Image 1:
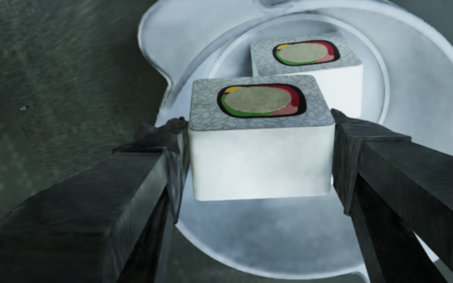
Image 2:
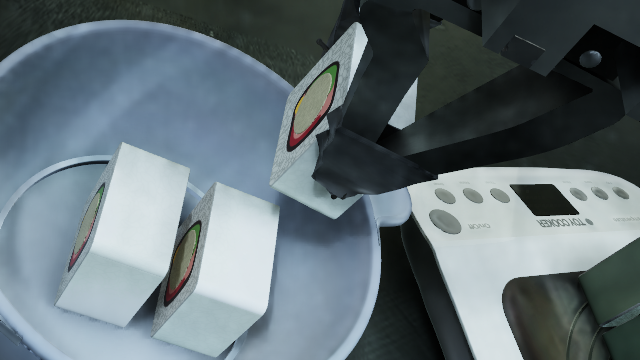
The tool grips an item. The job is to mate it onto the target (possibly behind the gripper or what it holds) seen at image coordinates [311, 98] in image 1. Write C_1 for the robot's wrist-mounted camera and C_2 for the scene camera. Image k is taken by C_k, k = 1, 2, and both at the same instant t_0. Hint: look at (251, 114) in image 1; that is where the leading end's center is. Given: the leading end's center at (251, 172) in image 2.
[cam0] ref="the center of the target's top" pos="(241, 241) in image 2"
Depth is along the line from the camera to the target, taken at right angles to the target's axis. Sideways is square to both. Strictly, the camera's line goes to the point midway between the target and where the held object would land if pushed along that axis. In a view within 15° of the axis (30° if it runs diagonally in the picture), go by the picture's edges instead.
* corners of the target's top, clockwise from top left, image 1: (260, 77), (361, 64), (360, 118), (264, 129)
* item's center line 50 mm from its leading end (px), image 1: (263, 190)
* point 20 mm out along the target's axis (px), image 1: (323, 125)
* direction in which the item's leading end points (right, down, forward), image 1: [-0.02, -0.46, 0.89]
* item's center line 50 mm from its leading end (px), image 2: (347, 71)
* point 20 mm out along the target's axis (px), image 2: (273, 207)
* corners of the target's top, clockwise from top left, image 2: (216, 179), (281, 204), (269, 308), (196, 284)
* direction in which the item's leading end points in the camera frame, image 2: [-0.54, 0.51, 0.67]
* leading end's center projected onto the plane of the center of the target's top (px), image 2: (246, 178)
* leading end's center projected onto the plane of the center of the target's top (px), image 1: (250, 109)
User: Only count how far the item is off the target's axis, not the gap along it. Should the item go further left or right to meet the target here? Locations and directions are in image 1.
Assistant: right
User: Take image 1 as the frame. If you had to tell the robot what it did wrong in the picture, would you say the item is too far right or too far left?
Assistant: I'd say it's too far left.
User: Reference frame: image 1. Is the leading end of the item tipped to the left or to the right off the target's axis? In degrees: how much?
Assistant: right, 1 degree
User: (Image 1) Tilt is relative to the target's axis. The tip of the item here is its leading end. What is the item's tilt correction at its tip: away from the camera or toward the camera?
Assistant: The tip needs 4° toward the camera.
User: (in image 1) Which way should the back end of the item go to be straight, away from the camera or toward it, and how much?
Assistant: Away from the camera, 4 degrees.
